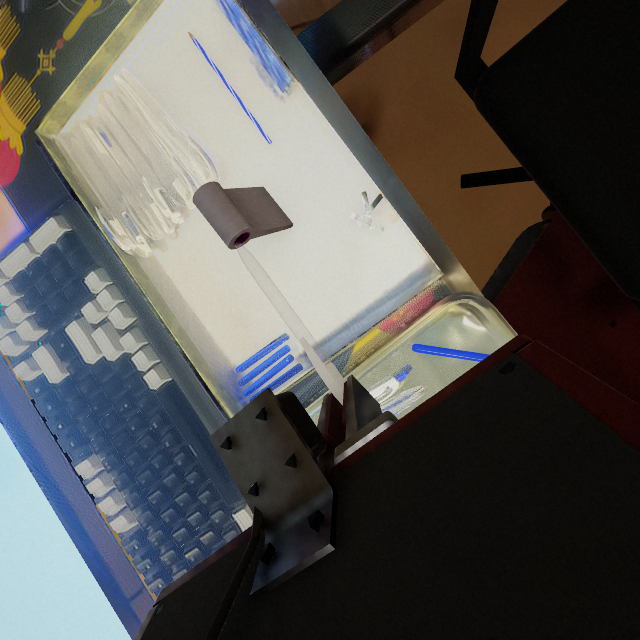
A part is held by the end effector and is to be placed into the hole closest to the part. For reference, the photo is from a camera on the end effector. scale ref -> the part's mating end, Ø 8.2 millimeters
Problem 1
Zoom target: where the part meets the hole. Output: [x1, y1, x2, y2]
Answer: [170, 190, 270, 290]
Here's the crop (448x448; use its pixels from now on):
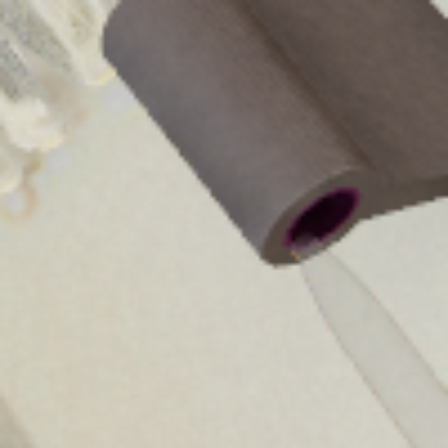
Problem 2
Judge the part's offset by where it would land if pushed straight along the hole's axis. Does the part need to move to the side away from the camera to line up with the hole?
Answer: Yes
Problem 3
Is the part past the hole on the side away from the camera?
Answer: No
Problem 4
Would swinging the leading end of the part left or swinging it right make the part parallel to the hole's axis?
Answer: Left
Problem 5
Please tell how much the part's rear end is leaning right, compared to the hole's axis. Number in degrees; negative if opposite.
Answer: -2
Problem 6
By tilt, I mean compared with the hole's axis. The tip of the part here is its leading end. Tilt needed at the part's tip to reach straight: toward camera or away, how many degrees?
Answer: Toward, 10°
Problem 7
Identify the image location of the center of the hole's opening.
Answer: (322, 218)
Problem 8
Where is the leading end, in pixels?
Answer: (302, 242)
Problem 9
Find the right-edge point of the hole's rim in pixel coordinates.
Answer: (354, 194)
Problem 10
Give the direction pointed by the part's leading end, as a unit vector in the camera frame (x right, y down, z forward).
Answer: [-0.58, -0.77, 0.26]
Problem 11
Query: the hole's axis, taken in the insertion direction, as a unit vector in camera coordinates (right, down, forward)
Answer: [-0.62, -0.78, 0.08]
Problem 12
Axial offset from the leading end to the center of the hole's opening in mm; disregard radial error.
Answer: 2 mm
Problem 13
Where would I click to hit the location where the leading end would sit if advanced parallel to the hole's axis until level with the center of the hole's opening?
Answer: (292, 229)
